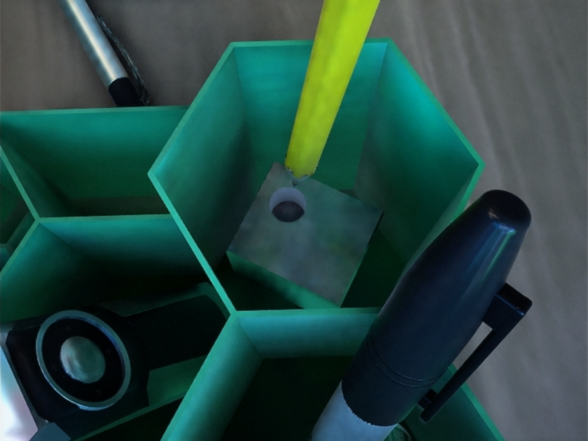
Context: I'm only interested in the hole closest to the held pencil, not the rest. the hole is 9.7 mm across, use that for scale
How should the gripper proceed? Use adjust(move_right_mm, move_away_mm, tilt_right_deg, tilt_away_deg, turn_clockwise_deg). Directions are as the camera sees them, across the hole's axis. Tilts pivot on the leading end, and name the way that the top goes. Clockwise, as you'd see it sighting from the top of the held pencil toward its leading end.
adjust(-1.7, -0.8, -6, 1, 0)
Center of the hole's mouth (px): (287, 204)
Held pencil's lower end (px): (294, 185)
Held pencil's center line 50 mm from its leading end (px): (323, 91)
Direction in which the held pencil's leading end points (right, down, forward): [-0.10, 0.27, 0.96]

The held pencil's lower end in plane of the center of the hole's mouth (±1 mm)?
No
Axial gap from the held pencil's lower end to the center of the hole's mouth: 12.6 mm
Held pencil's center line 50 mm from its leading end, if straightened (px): (295, 87)
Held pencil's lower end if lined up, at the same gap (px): (287, 188)
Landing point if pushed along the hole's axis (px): (294, 201)
